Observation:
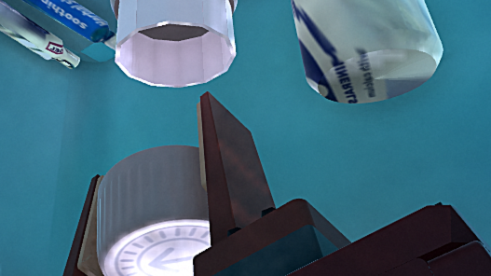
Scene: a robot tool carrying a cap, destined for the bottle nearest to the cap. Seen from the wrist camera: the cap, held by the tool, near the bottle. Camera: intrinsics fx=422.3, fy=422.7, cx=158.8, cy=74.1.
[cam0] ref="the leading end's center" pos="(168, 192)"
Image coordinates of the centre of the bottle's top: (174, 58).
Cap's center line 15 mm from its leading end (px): (173, 233)
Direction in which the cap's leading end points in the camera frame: [-0.09, -0.61, 0.78]
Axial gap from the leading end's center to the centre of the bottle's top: 39.0 mm
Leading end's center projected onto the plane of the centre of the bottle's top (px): (167, 89)
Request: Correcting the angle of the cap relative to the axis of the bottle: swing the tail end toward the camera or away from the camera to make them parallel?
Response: Away
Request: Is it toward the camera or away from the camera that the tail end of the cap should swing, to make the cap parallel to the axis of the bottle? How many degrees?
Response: Away, 21°
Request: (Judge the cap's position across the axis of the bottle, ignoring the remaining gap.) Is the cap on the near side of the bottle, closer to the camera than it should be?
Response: No
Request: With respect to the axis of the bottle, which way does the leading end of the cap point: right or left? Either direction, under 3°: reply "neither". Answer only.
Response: Left
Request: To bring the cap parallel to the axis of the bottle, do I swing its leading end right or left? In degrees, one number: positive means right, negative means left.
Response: 6
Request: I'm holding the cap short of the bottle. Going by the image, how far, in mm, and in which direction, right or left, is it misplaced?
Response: 2.6 mm, left
